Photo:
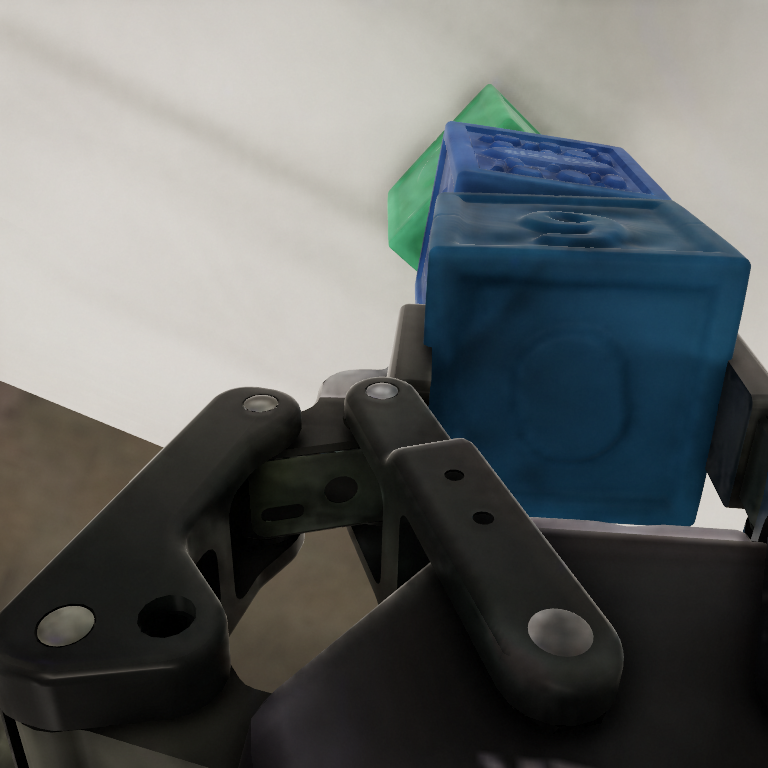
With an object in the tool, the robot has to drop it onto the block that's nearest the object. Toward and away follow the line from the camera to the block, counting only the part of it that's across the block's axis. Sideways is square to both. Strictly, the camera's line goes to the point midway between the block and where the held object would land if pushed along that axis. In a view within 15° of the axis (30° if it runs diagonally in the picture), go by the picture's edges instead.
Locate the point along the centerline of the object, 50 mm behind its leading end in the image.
[569, 389]

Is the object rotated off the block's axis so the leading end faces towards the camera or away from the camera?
Away

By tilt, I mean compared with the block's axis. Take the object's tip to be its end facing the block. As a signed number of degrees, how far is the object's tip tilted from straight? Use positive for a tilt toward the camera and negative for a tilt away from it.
-8.4°

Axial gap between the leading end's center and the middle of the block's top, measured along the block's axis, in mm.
6.6 mm

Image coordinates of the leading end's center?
[543, 306]

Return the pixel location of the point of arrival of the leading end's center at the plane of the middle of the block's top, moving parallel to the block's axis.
[538, 294]

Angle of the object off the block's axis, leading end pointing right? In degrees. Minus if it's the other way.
+0.7

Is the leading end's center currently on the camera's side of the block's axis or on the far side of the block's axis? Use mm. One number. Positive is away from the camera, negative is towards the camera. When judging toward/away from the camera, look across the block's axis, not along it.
+0.2

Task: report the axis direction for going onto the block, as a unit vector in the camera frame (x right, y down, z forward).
[0.01, -0.52, 0.86]

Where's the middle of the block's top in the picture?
[542, 292]

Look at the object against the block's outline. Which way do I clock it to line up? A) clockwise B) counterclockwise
A

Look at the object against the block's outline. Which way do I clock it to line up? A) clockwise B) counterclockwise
A

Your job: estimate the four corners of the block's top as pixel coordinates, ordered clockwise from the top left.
[458, 170], [682, 206], [613, 397], [417, 369]

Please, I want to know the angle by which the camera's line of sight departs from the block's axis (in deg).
26.6°
